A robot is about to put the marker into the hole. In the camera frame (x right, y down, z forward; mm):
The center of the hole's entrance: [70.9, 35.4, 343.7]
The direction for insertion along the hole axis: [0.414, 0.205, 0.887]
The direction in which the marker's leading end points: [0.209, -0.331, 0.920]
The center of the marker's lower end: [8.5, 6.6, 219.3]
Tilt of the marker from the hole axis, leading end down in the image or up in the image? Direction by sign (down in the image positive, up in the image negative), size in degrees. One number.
-32.0
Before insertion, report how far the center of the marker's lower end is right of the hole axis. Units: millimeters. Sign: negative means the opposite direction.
-3.9
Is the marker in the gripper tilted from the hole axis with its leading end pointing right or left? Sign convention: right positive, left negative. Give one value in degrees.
-8.6
